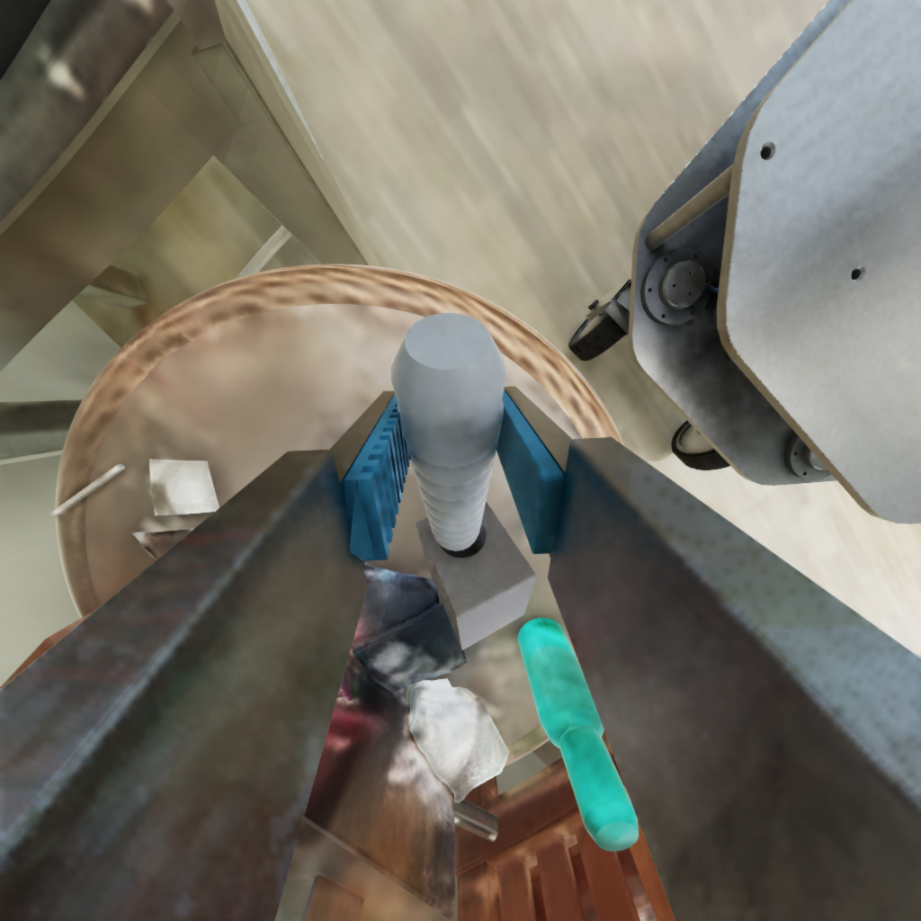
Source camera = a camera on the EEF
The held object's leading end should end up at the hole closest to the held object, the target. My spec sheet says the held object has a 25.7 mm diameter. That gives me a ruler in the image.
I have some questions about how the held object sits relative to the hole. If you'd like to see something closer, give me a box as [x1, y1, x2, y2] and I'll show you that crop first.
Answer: [320, 310, 580, 570]
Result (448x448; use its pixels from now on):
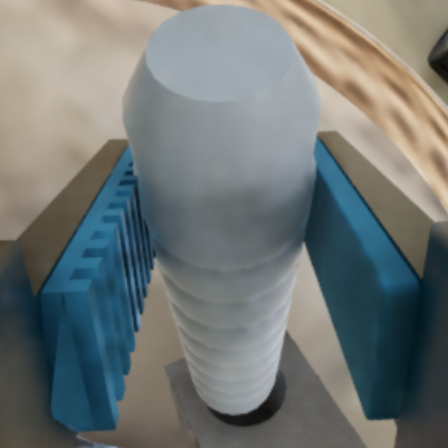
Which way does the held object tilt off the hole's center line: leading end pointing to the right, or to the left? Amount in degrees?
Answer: Left, 1.2 degrees
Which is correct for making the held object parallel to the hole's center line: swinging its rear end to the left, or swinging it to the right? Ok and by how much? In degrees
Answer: Left, 1.2 degrees
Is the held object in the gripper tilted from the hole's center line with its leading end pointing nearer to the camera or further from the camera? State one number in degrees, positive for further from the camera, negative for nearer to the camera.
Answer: 15.6
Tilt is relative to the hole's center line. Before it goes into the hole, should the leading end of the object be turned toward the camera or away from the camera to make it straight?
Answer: toward
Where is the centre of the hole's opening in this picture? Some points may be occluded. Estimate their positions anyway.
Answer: (244, 387)
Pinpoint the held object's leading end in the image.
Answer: (234, 374)
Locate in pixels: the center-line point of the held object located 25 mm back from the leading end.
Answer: (232, 347)
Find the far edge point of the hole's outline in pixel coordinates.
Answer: (240, 351)
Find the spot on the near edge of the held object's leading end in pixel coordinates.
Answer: (237, 415)
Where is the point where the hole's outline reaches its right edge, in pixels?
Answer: (286, 382)
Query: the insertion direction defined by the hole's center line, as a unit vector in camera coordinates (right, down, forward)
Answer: [0.05, 0.71, 0.70]
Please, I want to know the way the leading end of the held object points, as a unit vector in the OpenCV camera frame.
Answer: [0.00, 0.50, 0.87]
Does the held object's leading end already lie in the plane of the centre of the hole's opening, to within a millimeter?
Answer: No
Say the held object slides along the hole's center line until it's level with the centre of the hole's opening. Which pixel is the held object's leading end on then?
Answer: (235, 387)
